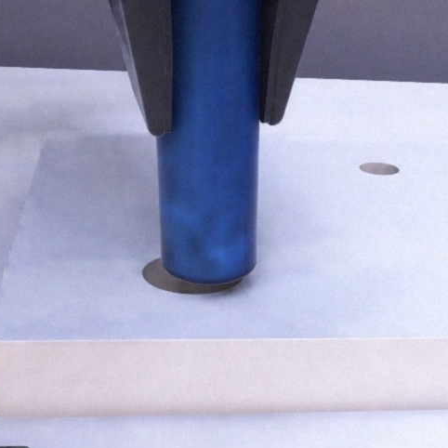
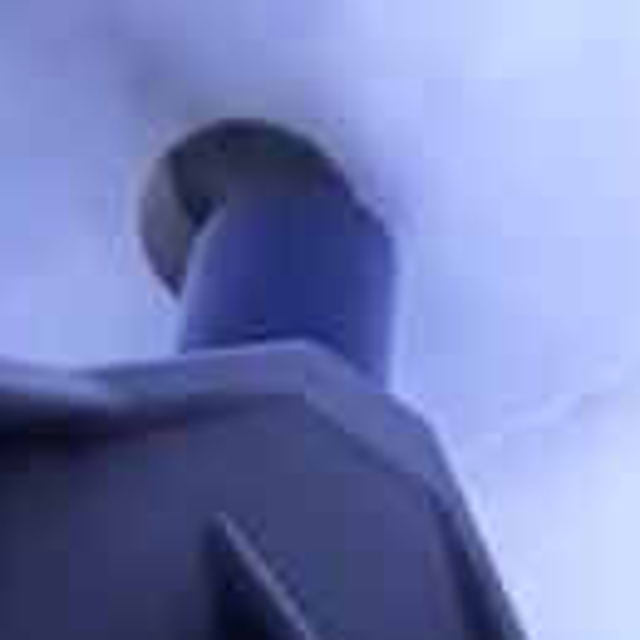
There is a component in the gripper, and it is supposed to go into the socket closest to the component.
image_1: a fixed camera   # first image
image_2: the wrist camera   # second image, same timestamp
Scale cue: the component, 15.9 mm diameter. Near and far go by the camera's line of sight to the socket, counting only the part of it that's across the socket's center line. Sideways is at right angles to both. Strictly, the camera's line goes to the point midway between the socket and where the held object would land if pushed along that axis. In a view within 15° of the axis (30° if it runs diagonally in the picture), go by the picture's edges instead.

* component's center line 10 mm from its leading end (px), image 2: (285, 337)
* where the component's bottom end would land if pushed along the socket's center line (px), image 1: (209, 282)
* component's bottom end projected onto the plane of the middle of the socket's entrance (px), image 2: (302, 252)
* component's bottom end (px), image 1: (209, 261)
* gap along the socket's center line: 0.0038 m

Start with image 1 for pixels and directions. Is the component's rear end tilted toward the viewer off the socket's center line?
yes
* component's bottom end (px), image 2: (296, 270)
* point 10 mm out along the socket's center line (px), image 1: (193, 217)
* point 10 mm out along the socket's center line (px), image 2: (227, 273)

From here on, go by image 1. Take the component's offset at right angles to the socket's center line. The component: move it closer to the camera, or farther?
Farther

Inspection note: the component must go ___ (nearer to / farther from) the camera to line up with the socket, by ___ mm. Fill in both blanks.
Farther from, 3.9 mm
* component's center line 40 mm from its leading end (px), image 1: (206, 25)
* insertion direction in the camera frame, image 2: [0.05, -0.18, 0.98]
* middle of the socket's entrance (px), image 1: (193, 272)

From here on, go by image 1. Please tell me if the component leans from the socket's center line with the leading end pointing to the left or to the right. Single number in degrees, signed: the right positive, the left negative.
1
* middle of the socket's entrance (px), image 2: (247, 225)

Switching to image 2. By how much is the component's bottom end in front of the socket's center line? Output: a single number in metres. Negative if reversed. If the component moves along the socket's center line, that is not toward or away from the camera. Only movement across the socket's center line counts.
-0.0005
